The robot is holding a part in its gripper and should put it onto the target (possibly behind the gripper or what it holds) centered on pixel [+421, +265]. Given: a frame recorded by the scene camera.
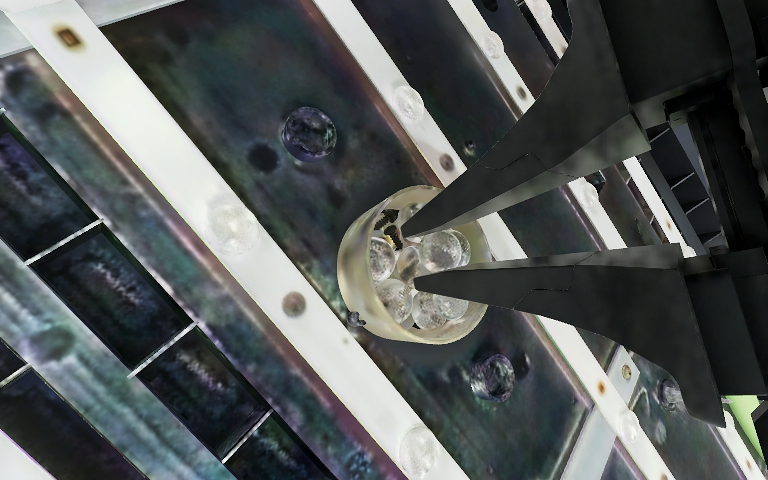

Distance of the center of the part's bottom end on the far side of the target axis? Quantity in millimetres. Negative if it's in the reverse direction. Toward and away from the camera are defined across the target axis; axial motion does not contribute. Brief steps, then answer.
Leading end at (439, 251), target at (421, 265)
Gap along the axis ≈ 8.3 mm
Pushed straight on, it lands at (424, 255)
Its miss has a component of 5.9 px to the far side
Scale that way ≈ 2.17 px/mm
Offset = 5.9 / 2.17 = 2.7 mm
Answer: +2.7
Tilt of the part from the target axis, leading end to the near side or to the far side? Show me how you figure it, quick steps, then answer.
Leading end at (439, 251)
10 mm back along its center line: (451, 248)
If it were straight, that would be at (458, 246)
The difference has a component of 6.8 px to the near side
At about 2.27 px/mm, that's 6.8 / 2.27 = 3.0 mm
Its tail end leans asin(3.0 / 10) = 17° that way, so its leading end points to the far side
Answer: far side
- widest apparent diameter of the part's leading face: 45 px
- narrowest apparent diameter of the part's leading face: 41 px
